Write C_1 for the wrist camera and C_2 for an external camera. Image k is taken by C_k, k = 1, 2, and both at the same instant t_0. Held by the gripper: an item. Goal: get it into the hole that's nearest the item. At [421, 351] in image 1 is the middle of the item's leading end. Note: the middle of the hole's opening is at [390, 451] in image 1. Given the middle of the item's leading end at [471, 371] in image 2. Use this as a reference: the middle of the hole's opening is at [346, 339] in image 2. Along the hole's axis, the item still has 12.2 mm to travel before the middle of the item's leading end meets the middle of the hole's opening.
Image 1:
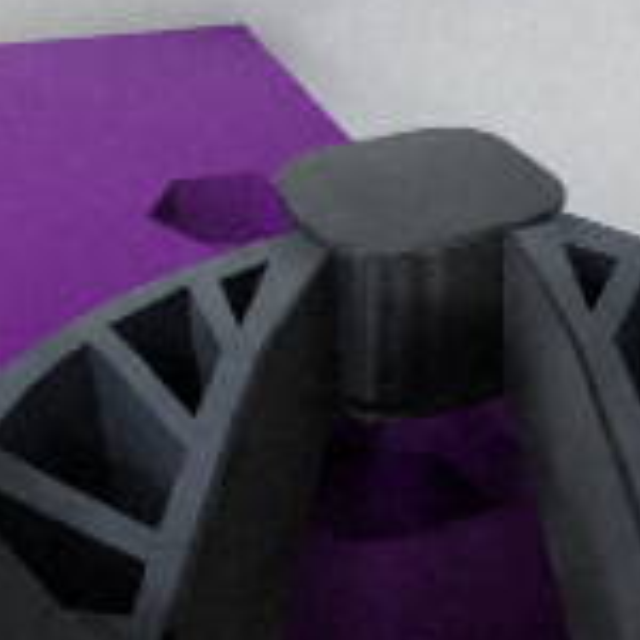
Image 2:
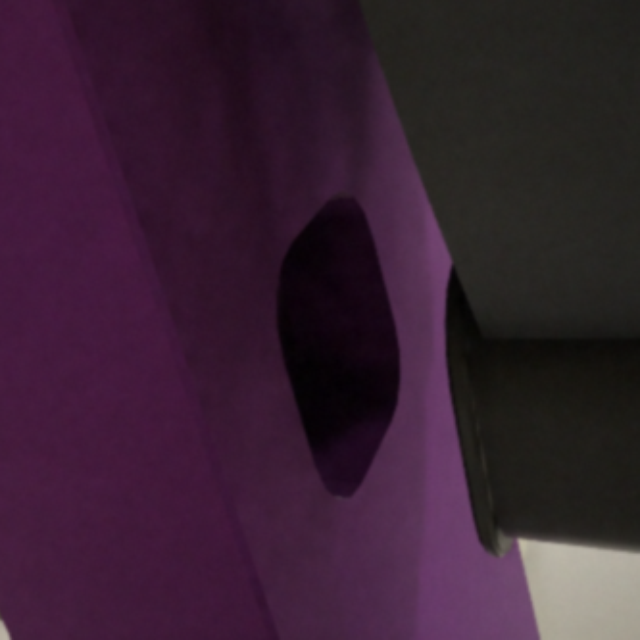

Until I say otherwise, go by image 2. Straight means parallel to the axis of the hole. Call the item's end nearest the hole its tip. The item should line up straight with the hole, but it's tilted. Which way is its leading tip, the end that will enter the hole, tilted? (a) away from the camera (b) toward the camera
b
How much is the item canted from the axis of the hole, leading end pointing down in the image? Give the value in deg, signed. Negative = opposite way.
0
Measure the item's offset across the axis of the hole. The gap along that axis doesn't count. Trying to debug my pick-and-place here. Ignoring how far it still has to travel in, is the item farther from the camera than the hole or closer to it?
Closer
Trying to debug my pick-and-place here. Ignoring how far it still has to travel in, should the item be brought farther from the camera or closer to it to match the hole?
Farther
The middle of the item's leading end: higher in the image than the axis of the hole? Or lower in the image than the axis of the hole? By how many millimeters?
3.1 mm lower
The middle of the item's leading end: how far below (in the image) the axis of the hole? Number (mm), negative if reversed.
+3.1
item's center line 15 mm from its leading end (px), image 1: [418, 232]
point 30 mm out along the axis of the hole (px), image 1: [401, 221]
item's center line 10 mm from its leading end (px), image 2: [606, 373]
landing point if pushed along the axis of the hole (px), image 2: [338, 369]
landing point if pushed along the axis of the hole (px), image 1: [416, 437]
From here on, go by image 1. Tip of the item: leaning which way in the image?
Right
